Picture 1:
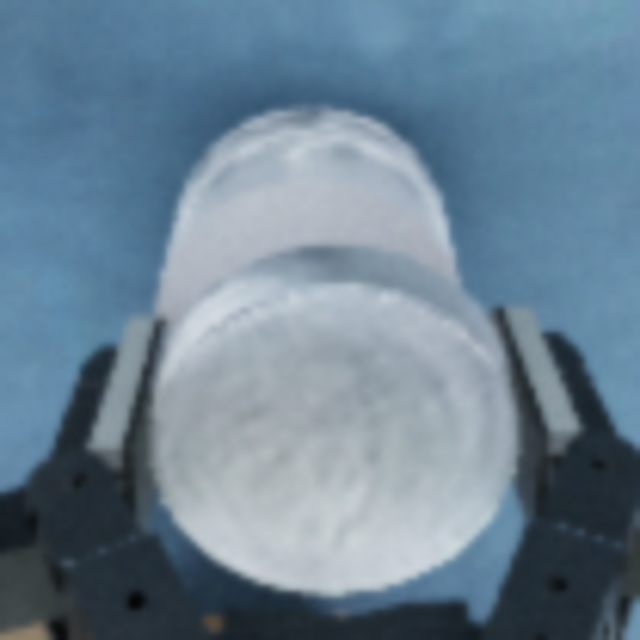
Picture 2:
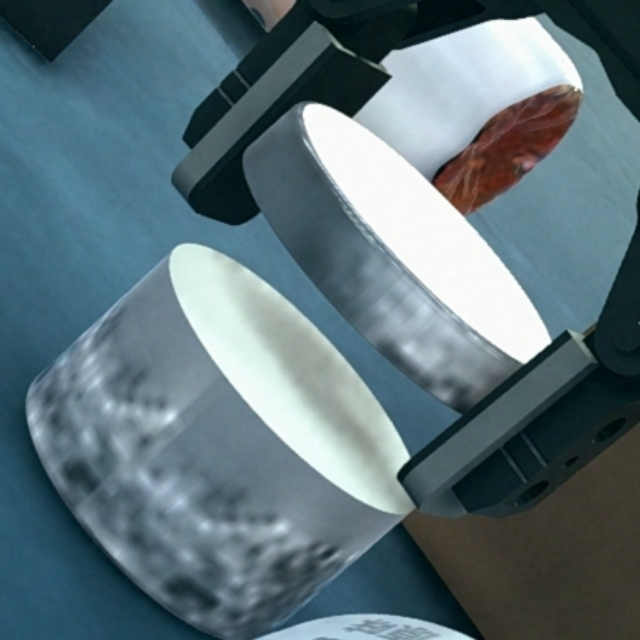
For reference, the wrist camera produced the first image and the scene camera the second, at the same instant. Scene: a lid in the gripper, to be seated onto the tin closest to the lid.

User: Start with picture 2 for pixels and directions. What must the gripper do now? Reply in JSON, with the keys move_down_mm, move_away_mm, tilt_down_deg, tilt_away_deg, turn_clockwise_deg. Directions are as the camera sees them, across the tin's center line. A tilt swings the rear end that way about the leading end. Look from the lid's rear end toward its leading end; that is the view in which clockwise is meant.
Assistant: {"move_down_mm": 2.5, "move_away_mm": -4.9, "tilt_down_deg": 1, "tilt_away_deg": 0, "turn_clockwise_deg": 0}
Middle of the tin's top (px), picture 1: [309, 319]
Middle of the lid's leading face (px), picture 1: [333, 400]
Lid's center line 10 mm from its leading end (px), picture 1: [335, 439]
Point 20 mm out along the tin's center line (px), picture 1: [309, 386]
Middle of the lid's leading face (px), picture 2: [376, 283]
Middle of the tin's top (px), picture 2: [296, 376]
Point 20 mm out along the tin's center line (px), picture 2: [383, 297]
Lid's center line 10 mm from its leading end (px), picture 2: [419, 242]
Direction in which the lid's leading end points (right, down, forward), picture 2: [-0.69, 0.66, 0.29]
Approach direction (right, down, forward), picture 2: [-0.70, 0.65, 0.30]
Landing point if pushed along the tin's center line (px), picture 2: [292, 359]
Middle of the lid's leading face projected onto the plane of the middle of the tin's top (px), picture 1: [331, 335]
